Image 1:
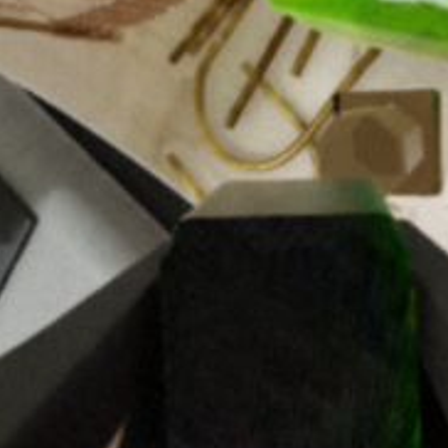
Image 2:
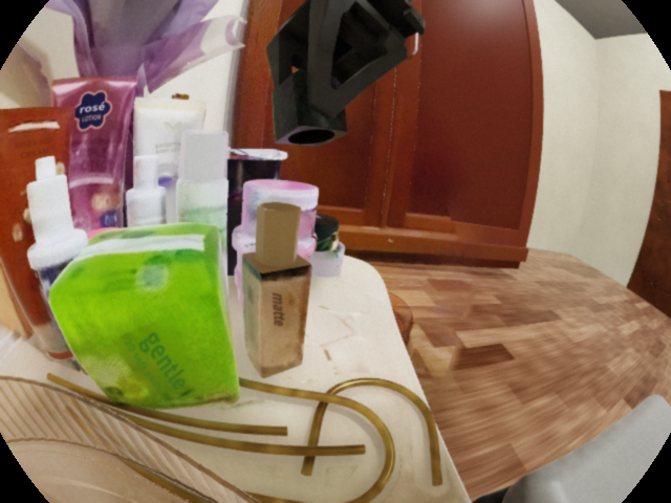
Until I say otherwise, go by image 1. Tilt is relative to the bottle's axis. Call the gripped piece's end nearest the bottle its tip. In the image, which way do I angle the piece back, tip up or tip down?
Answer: Tip up
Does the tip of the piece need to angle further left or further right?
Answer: Further right
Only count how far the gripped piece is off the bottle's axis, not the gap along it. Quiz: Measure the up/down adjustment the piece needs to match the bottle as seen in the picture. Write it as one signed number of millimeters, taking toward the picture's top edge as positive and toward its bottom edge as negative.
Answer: +14.1 mm
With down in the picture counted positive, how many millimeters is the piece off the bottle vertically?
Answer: 14.1 mm
